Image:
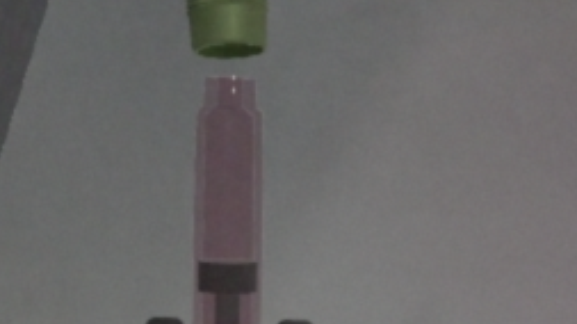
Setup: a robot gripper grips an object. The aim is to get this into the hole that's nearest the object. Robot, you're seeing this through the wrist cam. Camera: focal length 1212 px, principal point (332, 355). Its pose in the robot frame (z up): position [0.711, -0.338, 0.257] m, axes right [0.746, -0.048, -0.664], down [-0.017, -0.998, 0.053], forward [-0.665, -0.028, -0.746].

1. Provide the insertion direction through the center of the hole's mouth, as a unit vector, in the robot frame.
[0.00, 1.00, 0.01]
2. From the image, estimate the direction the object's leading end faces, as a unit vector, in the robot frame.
[0.15, 0.99, 0.06]
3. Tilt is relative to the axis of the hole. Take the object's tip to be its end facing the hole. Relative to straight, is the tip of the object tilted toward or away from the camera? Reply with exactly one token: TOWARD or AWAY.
TOWARD
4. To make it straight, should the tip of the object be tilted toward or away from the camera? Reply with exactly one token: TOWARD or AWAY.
AWAY
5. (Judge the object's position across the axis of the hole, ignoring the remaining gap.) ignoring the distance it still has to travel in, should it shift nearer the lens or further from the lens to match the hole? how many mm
further from the lens, 3 mm
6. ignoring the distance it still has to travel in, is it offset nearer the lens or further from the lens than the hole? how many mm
nearer the lens, 3 mm
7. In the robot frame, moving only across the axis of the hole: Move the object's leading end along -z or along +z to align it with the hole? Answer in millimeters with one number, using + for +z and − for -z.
-2
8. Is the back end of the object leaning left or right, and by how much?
Left, 4°
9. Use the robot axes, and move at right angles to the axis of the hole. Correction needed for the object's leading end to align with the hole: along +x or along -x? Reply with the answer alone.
-x
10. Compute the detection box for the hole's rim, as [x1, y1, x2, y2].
[197, 43, 262, 58]
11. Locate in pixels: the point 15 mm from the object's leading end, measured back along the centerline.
(228, 217)
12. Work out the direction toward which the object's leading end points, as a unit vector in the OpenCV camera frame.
[0.03, -0.98, -0.17]
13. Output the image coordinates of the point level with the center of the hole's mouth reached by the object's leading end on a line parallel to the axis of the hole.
(228, 45)
